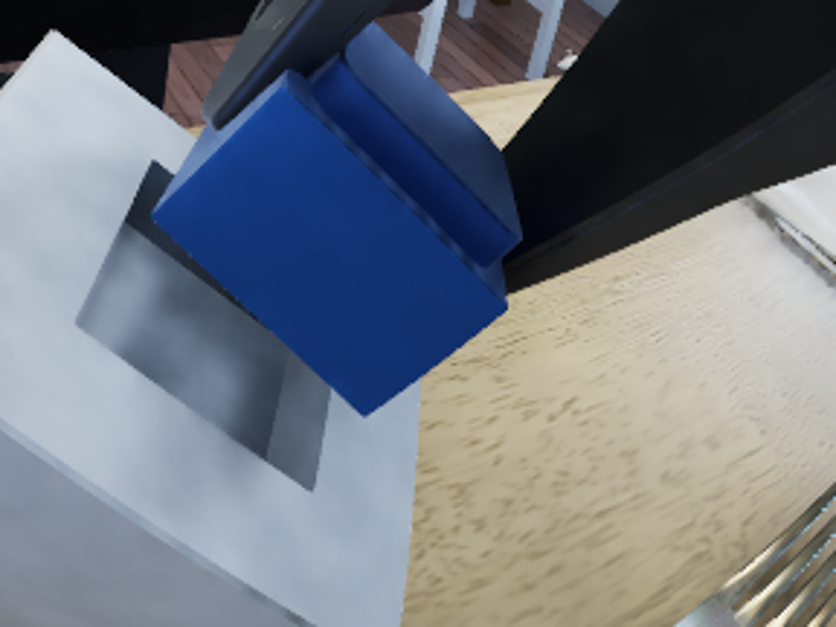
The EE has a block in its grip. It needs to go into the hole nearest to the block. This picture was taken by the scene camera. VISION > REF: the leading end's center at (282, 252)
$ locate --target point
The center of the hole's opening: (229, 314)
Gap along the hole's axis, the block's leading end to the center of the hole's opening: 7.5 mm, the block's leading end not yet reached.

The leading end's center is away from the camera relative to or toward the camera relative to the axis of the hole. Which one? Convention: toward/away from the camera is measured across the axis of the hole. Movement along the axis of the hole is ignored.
away

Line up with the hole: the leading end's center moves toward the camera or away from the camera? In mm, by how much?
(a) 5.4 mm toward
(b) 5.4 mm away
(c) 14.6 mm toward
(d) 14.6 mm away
a

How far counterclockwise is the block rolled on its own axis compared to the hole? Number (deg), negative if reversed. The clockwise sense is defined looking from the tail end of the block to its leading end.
-7

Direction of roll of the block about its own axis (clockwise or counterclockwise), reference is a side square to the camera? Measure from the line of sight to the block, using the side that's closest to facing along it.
counterclockwise

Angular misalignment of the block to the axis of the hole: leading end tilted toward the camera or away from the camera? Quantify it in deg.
toward, 6 degrees

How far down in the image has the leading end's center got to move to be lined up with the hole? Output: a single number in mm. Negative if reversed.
+1.4

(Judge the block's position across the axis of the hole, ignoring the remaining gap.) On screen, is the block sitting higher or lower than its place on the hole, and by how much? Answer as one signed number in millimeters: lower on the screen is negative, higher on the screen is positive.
+1.4 mm
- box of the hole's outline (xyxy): [72, 158, 342, 494]
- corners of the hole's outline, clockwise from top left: (152, 158), (342, 304), (313, 494), (72, 323)
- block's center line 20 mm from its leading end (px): (409, 136)
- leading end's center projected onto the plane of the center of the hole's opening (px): (241, 288)
